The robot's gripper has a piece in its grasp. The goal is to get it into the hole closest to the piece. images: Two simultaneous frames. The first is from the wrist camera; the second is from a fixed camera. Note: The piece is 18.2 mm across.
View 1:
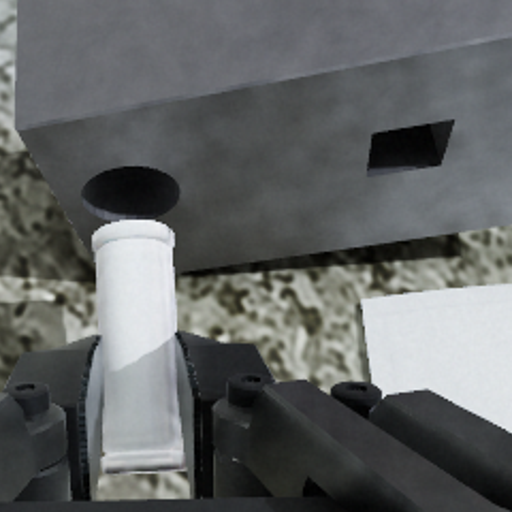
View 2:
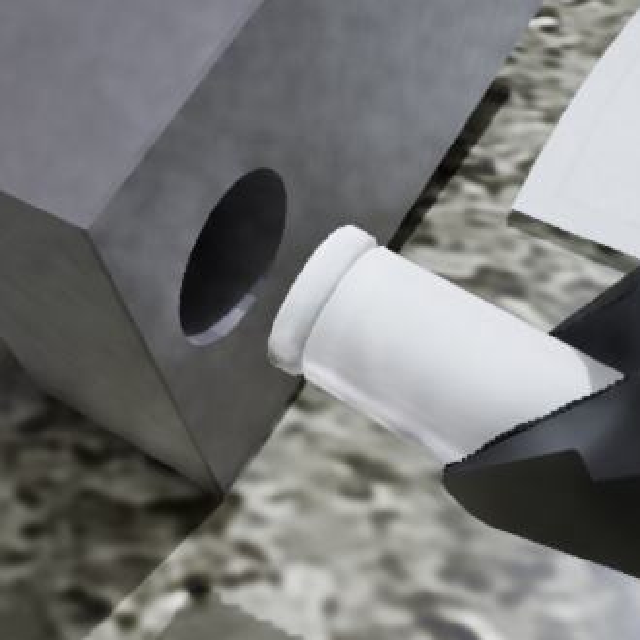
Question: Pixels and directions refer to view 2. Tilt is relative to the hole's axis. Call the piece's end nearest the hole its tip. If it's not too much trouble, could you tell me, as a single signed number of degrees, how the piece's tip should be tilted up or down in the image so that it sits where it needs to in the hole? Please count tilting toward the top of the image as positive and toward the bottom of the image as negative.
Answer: -6°

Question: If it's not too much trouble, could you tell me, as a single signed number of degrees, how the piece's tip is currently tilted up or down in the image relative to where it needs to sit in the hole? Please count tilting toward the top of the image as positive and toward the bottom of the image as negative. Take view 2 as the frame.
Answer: +6°

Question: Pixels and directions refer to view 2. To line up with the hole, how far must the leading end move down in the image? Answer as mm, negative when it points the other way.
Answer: 0

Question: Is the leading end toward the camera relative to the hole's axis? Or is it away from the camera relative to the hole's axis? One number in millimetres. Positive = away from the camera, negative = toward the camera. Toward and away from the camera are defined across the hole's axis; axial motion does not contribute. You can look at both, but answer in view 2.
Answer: 0

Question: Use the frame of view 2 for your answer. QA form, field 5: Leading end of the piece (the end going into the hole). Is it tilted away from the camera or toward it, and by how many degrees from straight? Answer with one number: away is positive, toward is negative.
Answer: -8°

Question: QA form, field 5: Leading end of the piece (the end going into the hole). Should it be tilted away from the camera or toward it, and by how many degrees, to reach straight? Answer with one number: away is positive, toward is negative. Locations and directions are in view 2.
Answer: 8°

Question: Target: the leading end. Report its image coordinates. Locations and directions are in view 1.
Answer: [132, 233]

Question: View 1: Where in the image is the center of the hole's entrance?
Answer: [130, 196]

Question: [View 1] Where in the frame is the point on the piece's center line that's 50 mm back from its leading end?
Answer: [144, 457]

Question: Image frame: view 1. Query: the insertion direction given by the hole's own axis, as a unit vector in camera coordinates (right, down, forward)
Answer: [-0.05, -0.92, 0.39]

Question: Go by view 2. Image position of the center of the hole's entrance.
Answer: [235, 257]

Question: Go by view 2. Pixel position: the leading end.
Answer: [307, 292]

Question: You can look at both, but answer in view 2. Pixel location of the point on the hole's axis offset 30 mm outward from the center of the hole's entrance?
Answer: [479, 365]

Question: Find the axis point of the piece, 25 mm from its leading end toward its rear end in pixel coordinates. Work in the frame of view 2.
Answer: [516, 411]

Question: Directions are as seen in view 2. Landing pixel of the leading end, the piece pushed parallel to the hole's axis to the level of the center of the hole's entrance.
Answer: [235, 260]

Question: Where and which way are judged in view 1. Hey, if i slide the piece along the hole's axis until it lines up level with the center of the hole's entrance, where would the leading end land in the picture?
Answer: [130, 197]

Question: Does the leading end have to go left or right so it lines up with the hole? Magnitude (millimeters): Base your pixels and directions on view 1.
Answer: 0 mm
